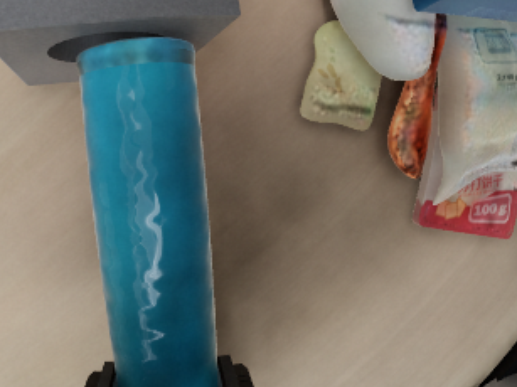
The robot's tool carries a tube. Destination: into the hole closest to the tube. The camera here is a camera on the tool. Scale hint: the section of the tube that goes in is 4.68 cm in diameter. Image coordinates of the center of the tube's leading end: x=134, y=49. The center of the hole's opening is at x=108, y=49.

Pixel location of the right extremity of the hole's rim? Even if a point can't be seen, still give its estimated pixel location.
x=170, y=44
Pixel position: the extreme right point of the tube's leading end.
x=192, y=45
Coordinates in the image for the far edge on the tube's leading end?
x=134, y=59
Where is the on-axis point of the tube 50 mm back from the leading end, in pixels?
x=147, y=176
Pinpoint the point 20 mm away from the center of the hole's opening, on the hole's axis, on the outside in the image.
x=113, y=99
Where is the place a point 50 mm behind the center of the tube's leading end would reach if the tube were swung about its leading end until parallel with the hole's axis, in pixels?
x=147, y=176
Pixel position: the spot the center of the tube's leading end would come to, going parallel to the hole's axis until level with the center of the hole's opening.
x=134, y=46
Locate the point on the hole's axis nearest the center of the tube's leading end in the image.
x=109, y=52
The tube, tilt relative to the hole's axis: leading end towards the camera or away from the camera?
towards
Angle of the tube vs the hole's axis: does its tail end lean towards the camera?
no
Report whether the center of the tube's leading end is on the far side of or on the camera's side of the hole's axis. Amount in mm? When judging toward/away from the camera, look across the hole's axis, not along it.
Unclear from this view: probably between 5 mm to the camera's side and 7 mm to the far side. I'd look again from closer, or from another side.
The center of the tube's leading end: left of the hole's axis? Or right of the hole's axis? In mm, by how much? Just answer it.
right, 10 mm
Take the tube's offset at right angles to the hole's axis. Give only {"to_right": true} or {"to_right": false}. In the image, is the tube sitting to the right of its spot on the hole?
{"to_right": true}
